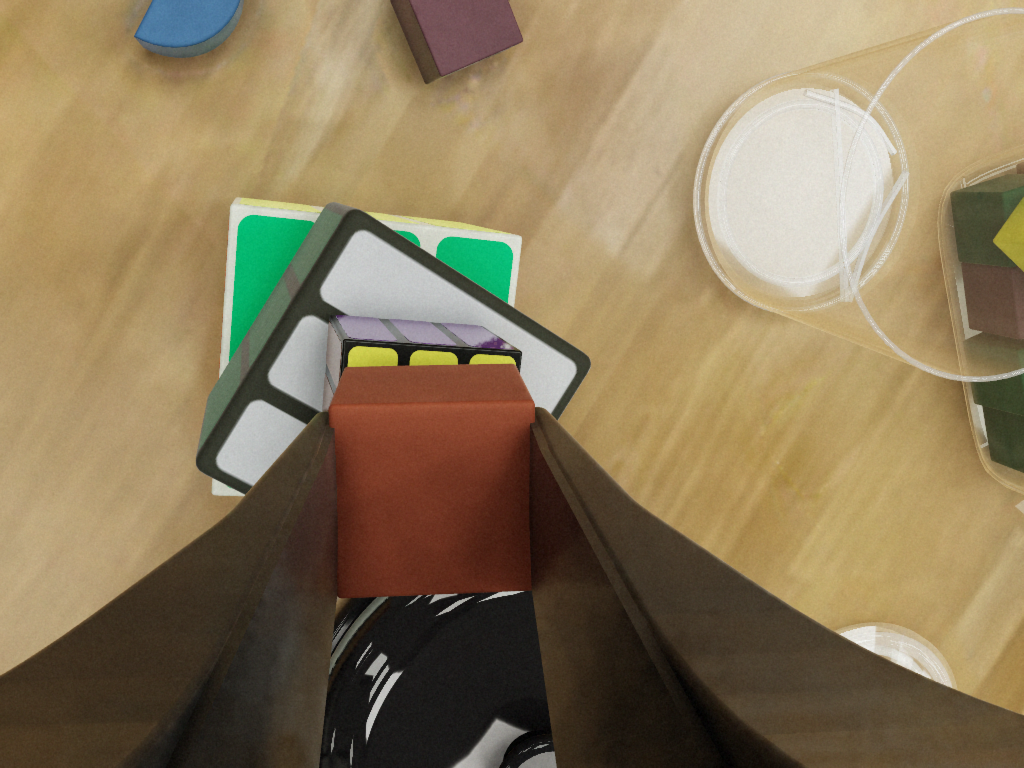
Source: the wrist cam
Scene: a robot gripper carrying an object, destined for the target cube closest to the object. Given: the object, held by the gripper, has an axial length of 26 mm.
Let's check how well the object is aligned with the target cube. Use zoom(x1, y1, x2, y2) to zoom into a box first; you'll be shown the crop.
zoom(180, 280, 540, 640)
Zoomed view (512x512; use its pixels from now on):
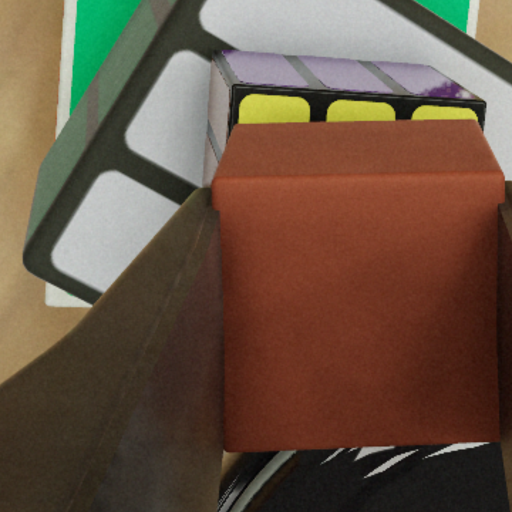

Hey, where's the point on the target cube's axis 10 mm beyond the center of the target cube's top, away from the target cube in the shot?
(367, 242)

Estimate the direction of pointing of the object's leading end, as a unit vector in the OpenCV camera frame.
[-0.09, -0.21, 0.97]

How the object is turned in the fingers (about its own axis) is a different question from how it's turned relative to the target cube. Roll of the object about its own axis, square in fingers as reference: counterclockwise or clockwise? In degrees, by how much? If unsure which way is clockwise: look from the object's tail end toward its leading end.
0°

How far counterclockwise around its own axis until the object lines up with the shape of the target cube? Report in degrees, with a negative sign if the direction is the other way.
-7

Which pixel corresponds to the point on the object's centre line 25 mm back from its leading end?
(362, 313)

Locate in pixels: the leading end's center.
(358, 237)

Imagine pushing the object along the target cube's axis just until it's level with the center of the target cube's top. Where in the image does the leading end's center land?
(347, 221)

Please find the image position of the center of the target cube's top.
(351, 218)

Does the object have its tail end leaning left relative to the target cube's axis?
Yes

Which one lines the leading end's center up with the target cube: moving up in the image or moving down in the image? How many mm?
Up, 0.2 mm

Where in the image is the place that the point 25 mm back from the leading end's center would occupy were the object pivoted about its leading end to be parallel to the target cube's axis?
(407, 311)
